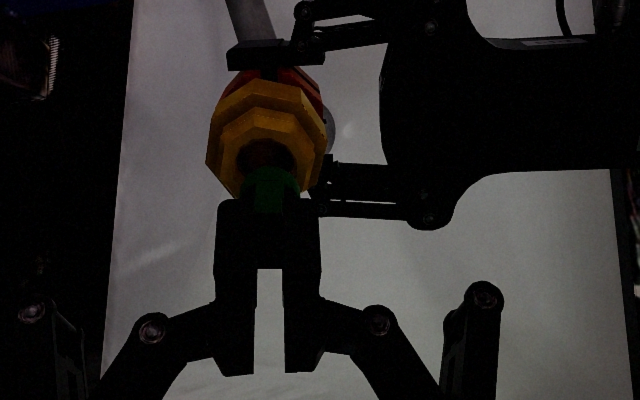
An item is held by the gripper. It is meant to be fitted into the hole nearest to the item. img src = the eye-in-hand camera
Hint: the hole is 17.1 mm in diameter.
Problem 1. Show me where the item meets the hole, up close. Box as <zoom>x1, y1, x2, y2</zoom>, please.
<zoom>190, 90, 370, 270</zoom>
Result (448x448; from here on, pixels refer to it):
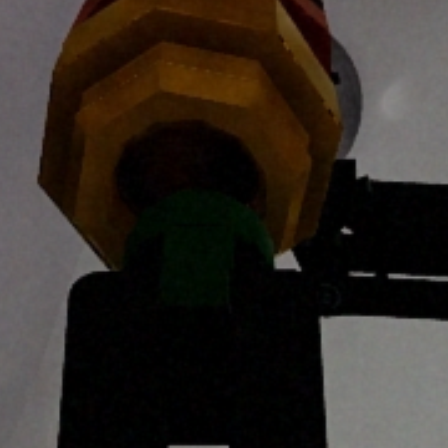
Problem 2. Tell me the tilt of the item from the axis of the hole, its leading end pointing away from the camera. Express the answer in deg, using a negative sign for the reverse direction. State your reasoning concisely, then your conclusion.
If it were straight, the item would be seen about 27° from end-on
It's seen about 26° from end-on
Its rear end leans 27 - 26 = 1° toward the camera, so its leading end points away from the camera
=> 1
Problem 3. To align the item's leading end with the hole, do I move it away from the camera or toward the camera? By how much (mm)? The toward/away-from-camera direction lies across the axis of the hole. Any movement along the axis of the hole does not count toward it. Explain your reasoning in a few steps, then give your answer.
Leading end at (199, 247), hole at (185, 196)
Gap along the axis ≈ 7.7 mm
Pushed straight in, it lands at (202, 218)
Its miss has a component of 20.2 px away from the camera
Scale that way ≈ 7.76 px/mm
Offset = 20.2 / 7.76 = 2.6 mm
=> toward, 2.6 mm
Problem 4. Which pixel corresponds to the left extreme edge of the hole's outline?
(107, 189)
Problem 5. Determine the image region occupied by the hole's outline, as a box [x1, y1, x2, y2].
[107, 124, 262, 264]
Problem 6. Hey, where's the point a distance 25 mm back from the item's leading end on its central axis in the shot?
(196, 366)
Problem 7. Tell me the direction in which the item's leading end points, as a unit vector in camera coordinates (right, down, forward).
[-0.08, -0.46, 0.88]
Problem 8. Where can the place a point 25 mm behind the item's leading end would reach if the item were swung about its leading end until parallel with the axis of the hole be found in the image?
(191, 367)
